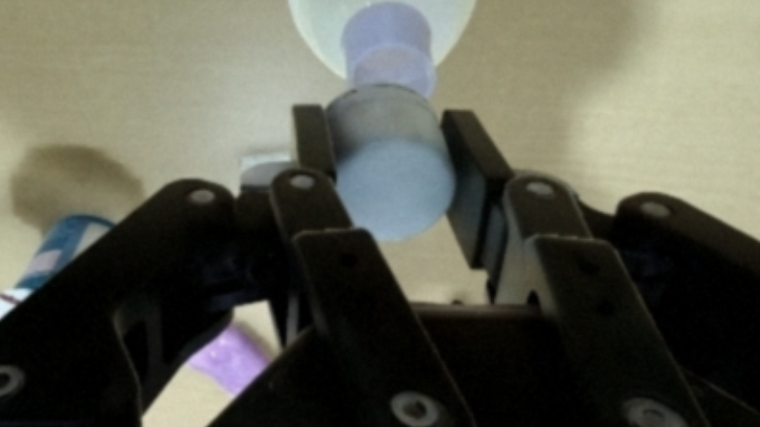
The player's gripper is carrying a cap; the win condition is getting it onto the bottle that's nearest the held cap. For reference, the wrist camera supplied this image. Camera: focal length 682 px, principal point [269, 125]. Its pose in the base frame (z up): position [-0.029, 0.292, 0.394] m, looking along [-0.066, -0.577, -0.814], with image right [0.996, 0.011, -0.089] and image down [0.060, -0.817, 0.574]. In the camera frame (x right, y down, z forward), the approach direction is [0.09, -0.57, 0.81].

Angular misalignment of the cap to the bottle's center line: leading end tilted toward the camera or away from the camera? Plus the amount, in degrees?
away, 4 degrees
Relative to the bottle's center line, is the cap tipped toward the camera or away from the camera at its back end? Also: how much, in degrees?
toward, 4 degrees
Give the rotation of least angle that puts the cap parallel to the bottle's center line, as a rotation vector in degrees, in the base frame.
[5, -5, 0]
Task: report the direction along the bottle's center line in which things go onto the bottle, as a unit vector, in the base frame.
[0.00, 0.00, -1.00]
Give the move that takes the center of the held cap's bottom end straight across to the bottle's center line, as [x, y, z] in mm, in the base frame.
[5.2, 1.1, 0.0]
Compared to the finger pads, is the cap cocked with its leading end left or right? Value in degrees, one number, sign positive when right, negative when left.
0
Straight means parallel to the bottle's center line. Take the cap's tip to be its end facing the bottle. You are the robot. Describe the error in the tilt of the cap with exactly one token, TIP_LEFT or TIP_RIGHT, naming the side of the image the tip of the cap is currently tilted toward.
TIP_LEFT
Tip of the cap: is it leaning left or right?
Left.
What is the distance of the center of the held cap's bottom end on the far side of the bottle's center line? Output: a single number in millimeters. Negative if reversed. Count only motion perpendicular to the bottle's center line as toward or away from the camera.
0
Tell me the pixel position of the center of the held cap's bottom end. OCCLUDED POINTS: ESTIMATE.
[375, 135]
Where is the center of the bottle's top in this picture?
[391, 81]
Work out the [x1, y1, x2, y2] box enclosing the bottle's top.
[347, 42, 435, 117]
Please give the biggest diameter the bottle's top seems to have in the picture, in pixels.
89 px
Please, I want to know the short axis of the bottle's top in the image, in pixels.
75 px
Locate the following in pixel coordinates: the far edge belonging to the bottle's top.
[393, 117]
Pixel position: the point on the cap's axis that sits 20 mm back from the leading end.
[387, 180]
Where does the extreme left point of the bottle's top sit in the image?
[346, 85]
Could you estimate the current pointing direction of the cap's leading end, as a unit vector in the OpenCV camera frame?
[0.00, -0.50, 0.87]
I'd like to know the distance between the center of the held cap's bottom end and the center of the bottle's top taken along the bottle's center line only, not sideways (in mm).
25 mm
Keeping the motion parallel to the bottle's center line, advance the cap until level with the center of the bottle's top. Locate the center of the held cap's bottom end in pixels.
[372, 83]
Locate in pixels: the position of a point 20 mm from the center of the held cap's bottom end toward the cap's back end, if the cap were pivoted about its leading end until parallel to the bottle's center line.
[378, 186]
